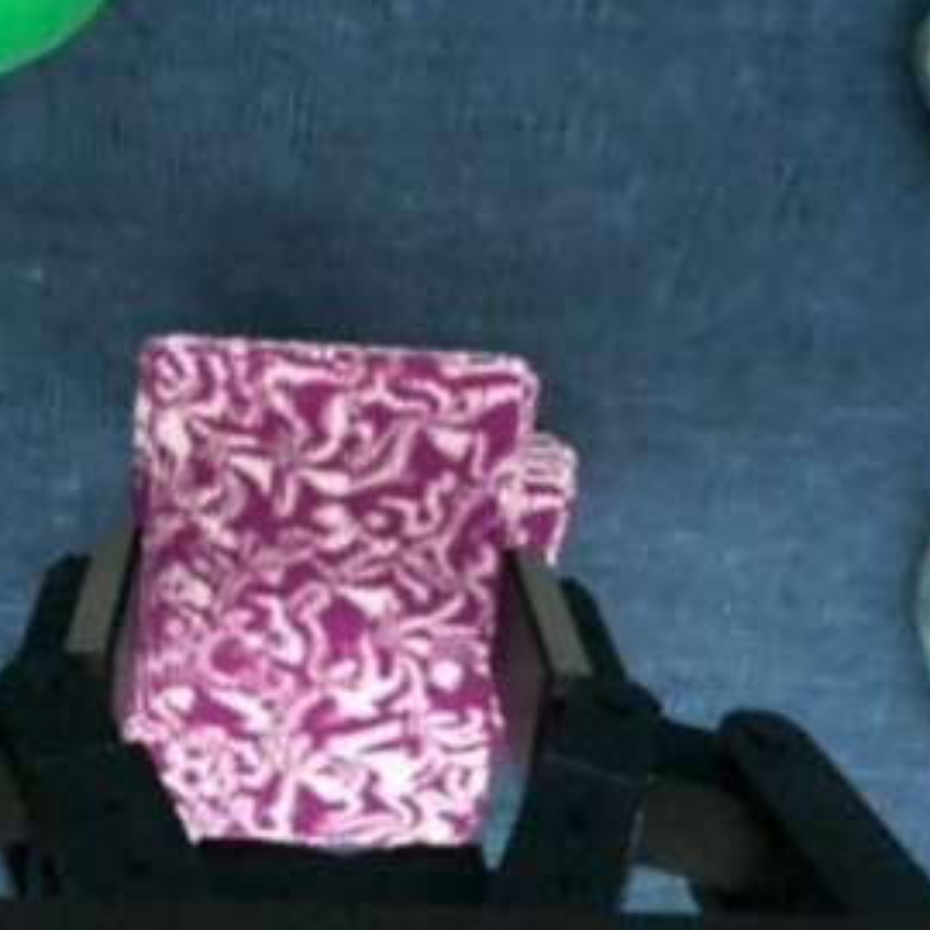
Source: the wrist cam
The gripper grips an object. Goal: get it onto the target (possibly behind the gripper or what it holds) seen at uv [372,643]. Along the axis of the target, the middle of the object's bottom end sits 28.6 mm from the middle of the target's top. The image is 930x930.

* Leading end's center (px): (317, 594)
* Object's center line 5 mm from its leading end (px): (319, 611)
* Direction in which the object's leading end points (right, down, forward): [-0.08, -0.29, 0.95]
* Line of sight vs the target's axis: 33 degrees
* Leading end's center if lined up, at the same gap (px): (366, 739)

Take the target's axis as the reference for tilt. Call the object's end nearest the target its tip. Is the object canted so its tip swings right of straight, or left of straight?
Left

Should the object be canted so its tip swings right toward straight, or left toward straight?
Right

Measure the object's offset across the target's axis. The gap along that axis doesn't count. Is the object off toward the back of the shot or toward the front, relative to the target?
Toward the front

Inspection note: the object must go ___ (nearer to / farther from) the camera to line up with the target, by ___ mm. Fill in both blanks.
Farther from, 27 mm

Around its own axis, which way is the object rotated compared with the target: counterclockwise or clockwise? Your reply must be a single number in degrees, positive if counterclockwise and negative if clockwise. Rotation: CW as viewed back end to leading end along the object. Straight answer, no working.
7

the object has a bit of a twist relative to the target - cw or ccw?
ccw

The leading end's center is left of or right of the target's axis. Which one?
Left

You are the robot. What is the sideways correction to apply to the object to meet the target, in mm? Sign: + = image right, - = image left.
+10 mm

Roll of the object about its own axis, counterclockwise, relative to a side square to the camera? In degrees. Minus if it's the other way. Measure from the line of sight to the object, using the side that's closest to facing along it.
-8
